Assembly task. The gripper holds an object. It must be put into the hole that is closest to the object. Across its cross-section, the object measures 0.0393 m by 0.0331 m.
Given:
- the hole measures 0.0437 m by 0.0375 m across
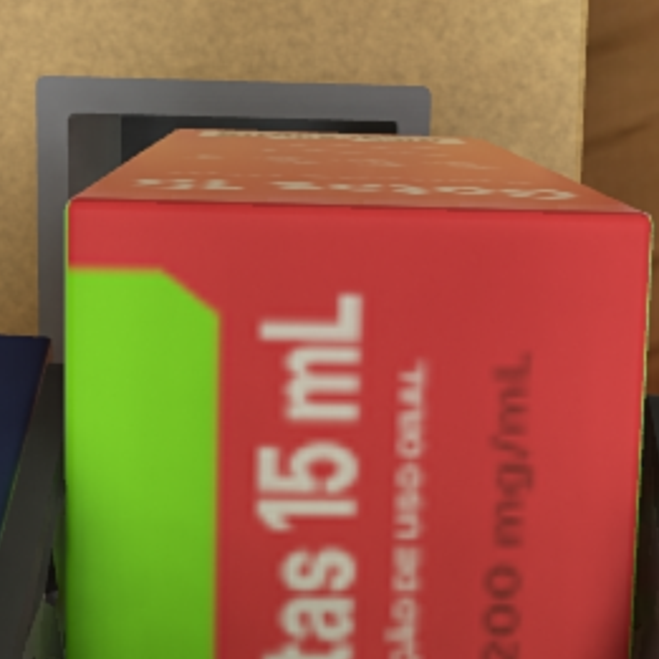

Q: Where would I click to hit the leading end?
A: [326, 315]

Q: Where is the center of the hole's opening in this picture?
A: [233, 307]

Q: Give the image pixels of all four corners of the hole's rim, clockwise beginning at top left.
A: [67, 112], [399, 121], [391, 493], [70, 488]

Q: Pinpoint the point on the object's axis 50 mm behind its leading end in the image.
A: [339, 411]

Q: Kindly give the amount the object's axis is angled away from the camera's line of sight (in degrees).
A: 9°

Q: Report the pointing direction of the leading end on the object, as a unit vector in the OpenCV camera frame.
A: [-0.10, -0.15, 0.98]

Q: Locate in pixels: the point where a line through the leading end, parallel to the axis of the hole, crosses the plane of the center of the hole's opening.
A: [330, 297]

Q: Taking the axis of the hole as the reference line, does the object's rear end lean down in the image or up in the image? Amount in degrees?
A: up, 1°

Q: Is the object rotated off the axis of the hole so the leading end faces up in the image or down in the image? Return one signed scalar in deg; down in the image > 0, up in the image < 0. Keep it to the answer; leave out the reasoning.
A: 1

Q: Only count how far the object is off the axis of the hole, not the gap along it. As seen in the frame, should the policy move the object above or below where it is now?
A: Below

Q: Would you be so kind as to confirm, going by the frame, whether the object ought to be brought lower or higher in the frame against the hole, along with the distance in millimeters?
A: Lower, 1 mm

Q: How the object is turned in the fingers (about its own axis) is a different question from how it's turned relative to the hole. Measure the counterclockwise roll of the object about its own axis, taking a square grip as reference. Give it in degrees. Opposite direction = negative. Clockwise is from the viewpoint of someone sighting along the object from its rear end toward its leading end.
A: 2
